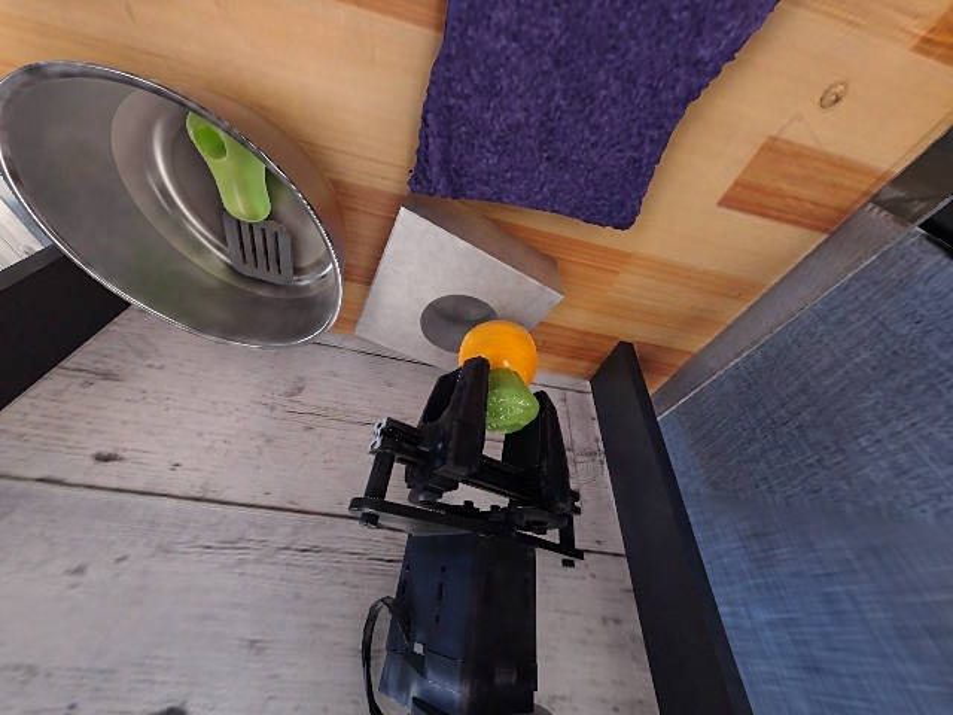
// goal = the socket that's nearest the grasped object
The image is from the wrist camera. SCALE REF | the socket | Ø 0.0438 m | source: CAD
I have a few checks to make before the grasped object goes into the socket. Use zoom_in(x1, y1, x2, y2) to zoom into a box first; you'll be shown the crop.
zoom_in(330, 240, 610, 520)
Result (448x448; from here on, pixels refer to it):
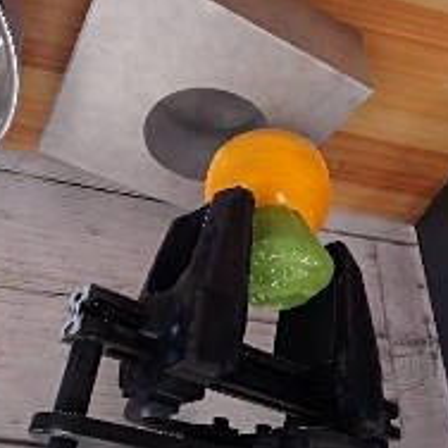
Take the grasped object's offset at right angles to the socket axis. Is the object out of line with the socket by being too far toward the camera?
No
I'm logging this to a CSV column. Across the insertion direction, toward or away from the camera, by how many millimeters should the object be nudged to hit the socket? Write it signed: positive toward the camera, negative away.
3.0
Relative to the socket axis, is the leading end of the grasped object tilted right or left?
left
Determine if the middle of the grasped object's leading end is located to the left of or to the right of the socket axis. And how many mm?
right, 20.4 mm
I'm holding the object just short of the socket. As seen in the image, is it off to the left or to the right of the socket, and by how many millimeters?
To the right, 20.4 mm
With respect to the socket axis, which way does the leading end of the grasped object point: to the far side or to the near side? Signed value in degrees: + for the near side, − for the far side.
-5
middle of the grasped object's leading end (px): (265, 169)
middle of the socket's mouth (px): (206, 138)
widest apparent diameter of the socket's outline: 129 px
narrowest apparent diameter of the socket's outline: 93 px
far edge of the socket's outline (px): (206, 182)
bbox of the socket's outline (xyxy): [143, 87, 271, 182]
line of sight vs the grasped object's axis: 41 degrees
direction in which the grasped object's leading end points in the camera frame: [-0.03, -0.68, 0.73]
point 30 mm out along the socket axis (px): (197, 205)
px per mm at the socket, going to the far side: 2.2
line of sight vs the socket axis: 43 degrees
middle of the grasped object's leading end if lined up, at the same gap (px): (204, 158)
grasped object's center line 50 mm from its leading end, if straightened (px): (262, 302)
